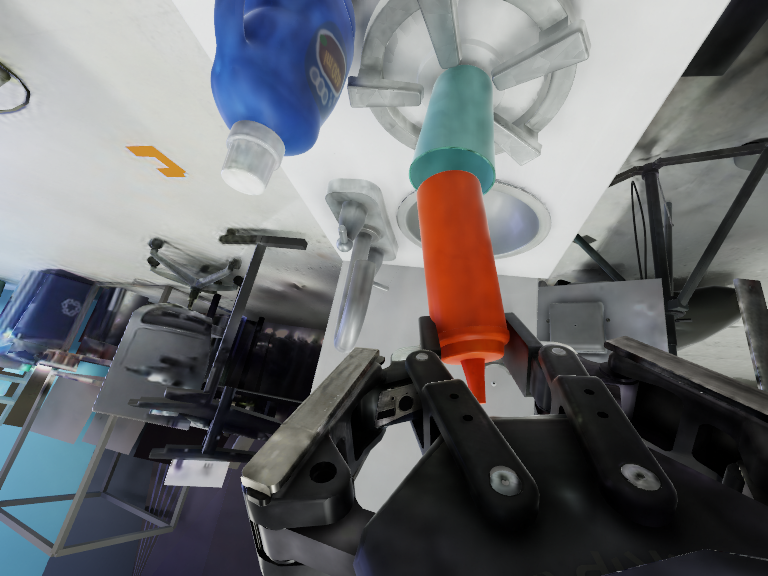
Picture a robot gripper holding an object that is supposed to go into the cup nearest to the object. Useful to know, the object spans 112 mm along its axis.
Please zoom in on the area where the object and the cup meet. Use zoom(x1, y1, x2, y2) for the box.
zoom(260, 60, 600, 400)
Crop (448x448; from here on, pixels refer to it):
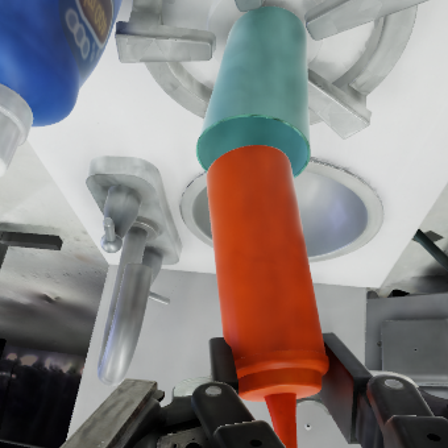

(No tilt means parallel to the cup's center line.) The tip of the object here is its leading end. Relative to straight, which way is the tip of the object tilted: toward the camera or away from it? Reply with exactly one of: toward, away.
away

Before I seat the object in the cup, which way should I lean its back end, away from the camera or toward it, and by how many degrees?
Away from the camera, by 3 degrees.

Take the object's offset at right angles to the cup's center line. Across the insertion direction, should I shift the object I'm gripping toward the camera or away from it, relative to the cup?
I should shift it away from the camera.

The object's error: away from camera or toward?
Toward the camera.

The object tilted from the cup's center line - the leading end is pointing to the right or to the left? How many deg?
13° left

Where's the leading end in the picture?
(247, 172)

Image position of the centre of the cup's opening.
(251, 155)

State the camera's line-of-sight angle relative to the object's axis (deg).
52

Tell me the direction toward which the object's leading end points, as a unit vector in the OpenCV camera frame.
[-0.04, -0.92, 0.40]

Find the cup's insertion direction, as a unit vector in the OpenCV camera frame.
[0.18, -0.93, 0.33]

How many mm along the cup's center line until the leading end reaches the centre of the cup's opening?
11 mm

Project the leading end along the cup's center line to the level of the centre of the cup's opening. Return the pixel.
(250, 151)

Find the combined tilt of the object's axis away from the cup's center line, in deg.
13
